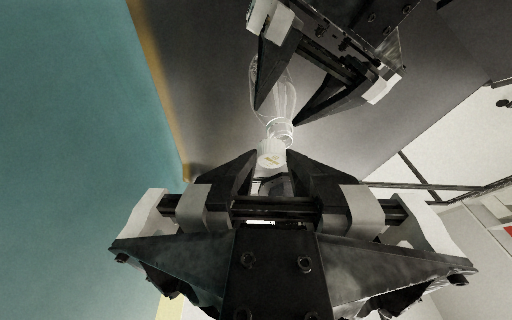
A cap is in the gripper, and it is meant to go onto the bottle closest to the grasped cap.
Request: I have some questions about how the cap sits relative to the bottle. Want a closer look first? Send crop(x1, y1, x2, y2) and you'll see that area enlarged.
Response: crop(220, 80, 320, 180)
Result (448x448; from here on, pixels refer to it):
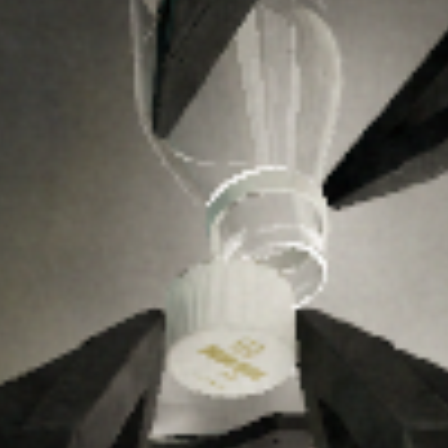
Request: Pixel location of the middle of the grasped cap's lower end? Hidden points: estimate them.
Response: (229, 300)
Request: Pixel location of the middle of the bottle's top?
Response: (277, 279)
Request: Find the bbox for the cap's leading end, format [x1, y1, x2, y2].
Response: [165, 257, 294, 337]
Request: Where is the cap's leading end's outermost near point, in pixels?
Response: (219, 257)
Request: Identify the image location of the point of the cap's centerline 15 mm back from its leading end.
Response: (230, 352)
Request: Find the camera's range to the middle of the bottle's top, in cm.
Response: 17.5 cm
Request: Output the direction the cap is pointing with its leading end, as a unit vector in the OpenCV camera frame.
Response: [0.05, -0.83, 0.56]
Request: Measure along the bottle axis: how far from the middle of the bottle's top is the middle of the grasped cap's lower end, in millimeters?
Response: 5 mm
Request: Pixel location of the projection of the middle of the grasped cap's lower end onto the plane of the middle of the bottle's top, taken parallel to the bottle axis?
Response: (227, 285)
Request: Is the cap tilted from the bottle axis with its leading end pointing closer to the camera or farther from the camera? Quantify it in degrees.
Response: Closer, 3 degrees
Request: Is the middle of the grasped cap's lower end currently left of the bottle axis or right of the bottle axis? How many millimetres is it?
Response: Left, 12 mm
